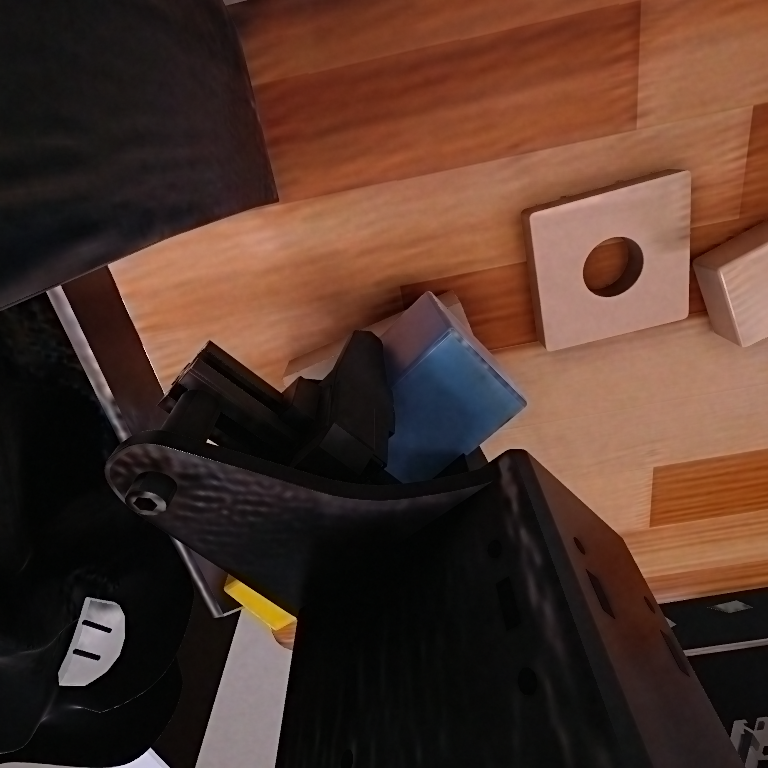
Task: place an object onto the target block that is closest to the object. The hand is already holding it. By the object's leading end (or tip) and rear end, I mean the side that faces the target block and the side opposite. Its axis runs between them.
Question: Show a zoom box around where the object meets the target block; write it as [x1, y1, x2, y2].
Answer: [140, 120, 520, 500]
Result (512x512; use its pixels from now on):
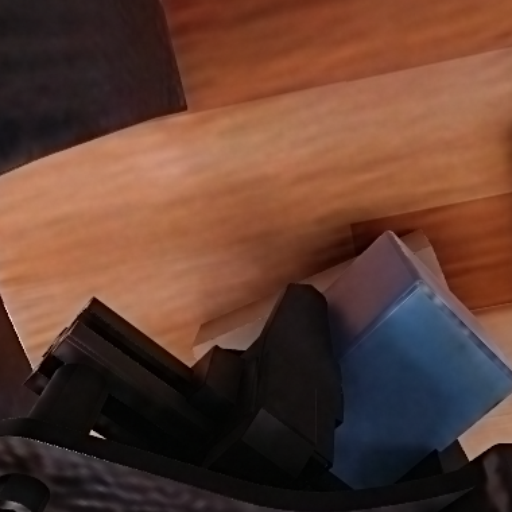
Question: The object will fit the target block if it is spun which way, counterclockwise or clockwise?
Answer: clockwise
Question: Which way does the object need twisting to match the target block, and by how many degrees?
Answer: Clockwise, 21°
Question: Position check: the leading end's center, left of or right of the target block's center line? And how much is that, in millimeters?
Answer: 1 mm left
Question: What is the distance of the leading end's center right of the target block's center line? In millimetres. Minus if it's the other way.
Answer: -1
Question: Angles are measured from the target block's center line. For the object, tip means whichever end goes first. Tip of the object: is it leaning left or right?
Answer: Left.
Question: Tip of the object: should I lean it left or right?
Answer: Right.
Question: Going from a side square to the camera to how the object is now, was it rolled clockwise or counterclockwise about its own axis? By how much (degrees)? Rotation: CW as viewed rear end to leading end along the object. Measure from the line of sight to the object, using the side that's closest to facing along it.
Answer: 35° counterclockwise
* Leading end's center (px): (331, 370)
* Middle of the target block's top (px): (333, 351)
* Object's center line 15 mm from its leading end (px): (339, 406)
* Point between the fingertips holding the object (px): (337, 379)
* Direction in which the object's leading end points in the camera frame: [-0.10, -0.45, 0.89]
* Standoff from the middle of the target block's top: 10 mm
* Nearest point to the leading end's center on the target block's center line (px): (334, 371)
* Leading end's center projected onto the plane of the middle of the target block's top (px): (330, 349)
